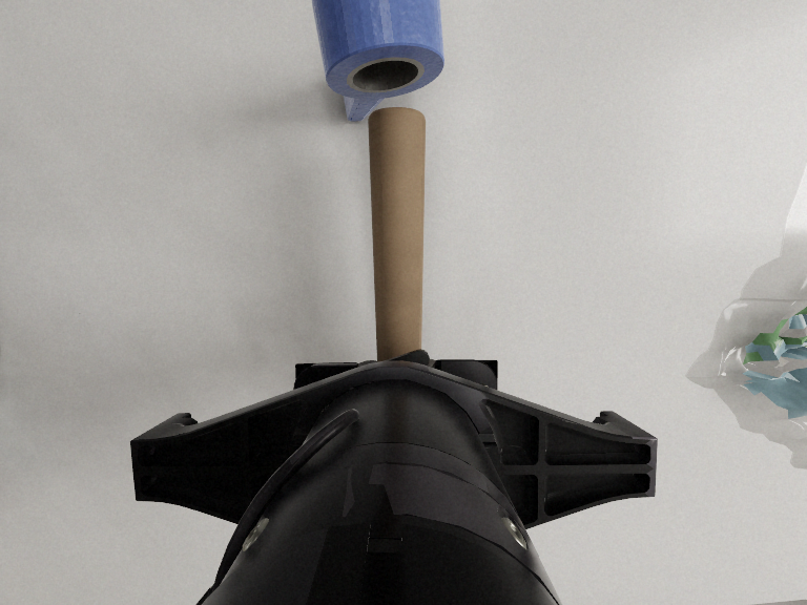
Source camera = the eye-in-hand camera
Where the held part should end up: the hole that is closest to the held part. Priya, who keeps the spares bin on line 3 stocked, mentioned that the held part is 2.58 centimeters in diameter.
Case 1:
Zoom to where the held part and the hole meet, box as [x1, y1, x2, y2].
[190, 20, 520, 350]
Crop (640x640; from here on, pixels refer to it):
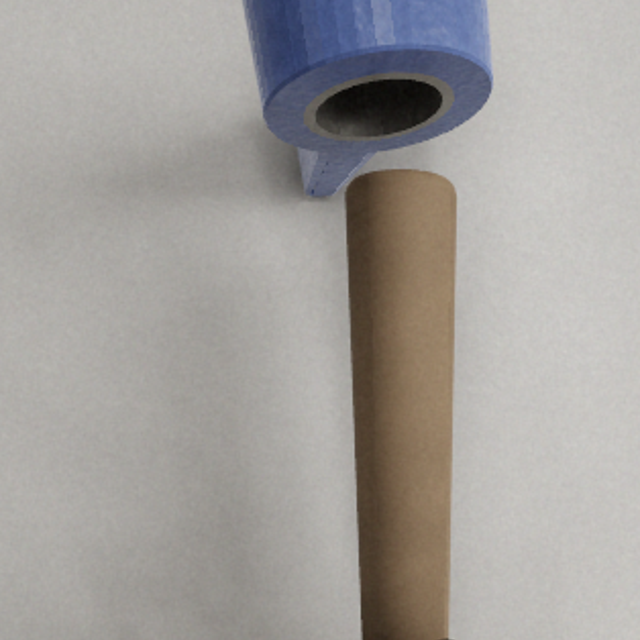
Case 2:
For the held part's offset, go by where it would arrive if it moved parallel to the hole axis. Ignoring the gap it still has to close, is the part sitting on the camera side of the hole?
No
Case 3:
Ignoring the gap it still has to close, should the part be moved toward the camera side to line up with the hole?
Yes
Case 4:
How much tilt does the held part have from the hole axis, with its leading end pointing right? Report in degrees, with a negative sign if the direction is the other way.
7
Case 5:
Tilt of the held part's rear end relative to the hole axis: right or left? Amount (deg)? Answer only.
Left, 7 degrees
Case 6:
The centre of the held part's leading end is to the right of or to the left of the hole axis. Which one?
Right
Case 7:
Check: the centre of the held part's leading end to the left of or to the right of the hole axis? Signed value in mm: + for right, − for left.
2.8
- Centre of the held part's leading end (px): (400,182)
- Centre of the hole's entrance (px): (379,111)
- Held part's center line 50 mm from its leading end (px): (403,406)
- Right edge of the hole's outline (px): (442,100)
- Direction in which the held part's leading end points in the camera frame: [0.00, -0.95, -0.32]
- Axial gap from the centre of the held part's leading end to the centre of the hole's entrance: 11.5 mm
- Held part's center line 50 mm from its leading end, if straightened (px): (428,405)
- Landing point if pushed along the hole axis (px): (393,123)
